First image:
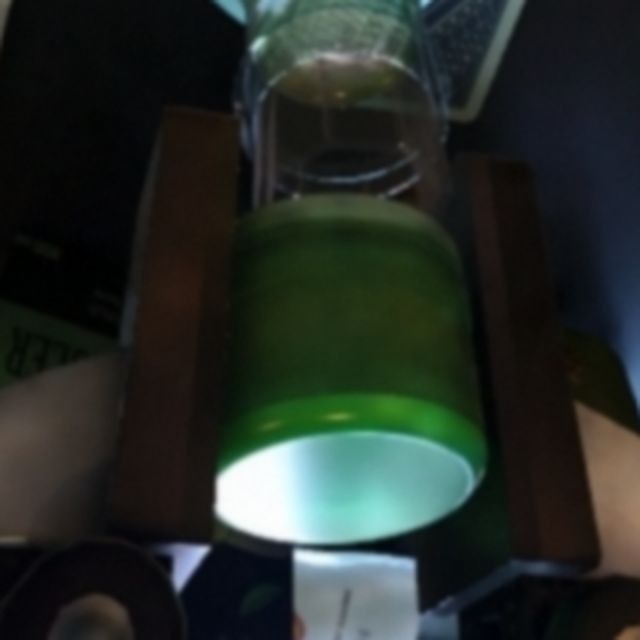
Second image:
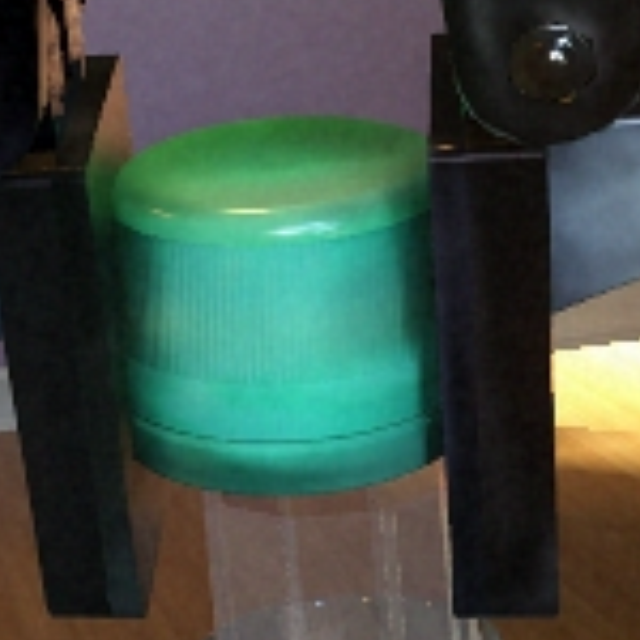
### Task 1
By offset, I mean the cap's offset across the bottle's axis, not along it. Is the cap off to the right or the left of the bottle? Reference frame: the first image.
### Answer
It's off to the left.
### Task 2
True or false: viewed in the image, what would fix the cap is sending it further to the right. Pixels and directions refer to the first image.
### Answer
True
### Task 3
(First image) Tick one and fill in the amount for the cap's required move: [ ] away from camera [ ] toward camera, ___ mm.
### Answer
Toward camera, 2 mm
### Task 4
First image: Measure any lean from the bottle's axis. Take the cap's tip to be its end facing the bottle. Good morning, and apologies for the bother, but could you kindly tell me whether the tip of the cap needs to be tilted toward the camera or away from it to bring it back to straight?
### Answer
Away
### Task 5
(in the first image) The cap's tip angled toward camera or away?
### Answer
toward
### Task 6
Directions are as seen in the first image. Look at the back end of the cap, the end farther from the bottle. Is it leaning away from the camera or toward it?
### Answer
Away
